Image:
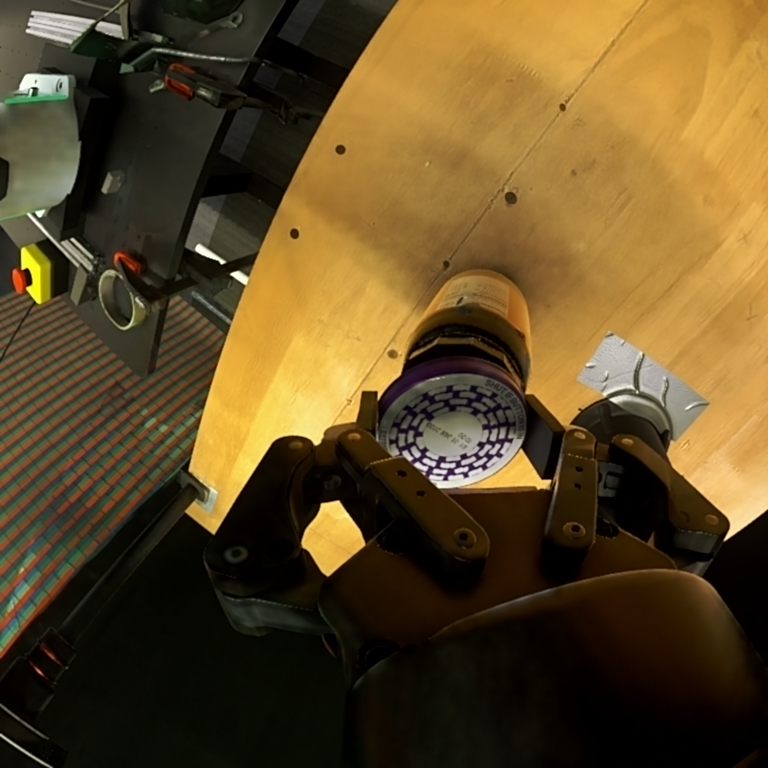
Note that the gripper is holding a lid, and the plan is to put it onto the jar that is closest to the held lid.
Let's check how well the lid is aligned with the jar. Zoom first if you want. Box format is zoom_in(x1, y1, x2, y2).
zoom_in(320, 270, 580, 530)
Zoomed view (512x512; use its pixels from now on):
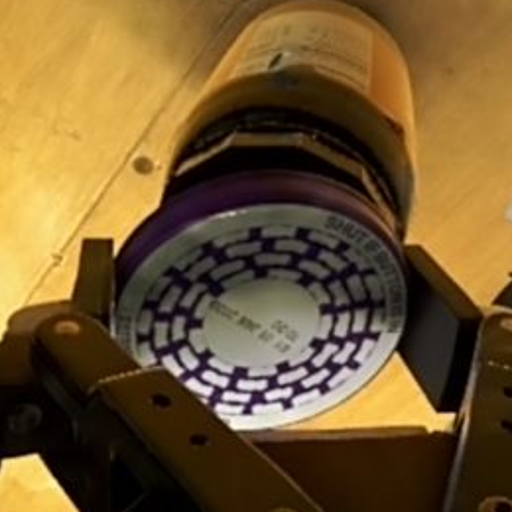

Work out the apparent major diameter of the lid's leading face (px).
305 px

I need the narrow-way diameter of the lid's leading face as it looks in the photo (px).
234 px

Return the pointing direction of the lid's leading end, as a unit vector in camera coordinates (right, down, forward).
[-0.01, -0.55, 0.83]

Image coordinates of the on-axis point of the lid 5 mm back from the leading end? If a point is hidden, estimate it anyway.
(260, 317)

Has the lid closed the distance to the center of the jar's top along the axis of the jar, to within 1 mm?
No

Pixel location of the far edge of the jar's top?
(242, 353)

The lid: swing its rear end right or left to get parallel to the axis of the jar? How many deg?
Left, 18°

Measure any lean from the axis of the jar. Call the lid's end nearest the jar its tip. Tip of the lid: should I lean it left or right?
Right.

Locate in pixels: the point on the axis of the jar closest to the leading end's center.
(257, 304)

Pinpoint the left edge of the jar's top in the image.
(149, 225)

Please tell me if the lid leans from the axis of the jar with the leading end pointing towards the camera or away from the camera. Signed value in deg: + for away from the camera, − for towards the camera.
-1

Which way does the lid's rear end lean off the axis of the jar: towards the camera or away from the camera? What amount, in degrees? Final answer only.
Away, 1°

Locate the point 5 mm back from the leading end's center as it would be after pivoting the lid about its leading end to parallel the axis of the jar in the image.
(253, 316)

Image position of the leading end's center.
(256, 302)

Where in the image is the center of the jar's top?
(270, 259)

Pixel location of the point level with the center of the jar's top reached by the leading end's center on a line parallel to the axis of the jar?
(269, 257)

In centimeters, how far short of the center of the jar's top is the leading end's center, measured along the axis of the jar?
1.9 cm

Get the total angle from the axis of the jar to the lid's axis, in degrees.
19°
